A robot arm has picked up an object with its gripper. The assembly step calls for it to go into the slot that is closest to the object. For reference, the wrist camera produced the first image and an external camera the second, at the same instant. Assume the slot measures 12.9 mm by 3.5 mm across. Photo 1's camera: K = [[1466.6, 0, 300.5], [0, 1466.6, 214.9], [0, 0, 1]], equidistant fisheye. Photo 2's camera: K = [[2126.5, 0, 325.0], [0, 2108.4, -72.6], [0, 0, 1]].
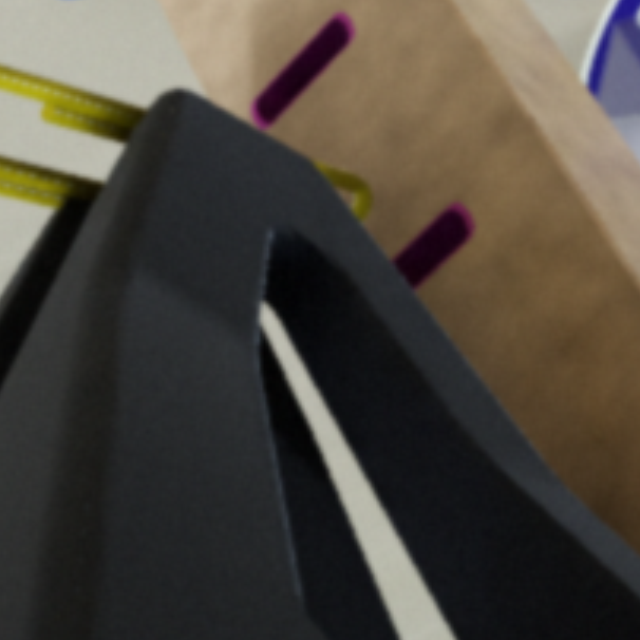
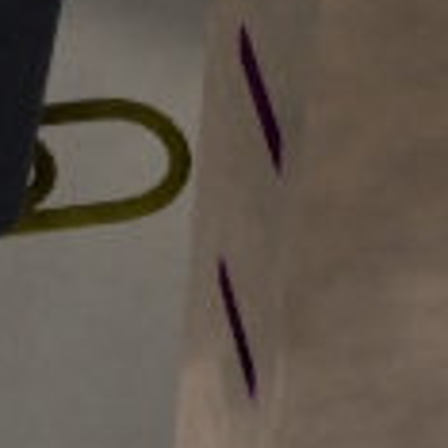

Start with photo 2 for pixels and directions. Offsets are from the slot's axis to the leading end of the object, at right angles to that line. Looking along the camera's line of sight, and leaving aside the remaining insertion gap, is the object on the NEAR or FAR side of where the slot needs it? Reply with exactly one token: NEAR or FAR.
FAR

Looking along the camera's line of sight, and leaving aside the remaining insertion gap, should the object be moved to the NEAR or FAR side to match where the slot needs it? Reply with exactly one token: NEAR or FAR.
NEAR

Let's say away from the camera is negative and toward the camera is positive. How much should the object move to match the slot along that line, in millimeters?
+2.3 mm

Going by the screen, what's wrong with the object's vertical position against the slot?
It's low

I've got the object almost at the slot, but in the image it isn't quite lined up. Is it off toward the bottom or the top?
bottom
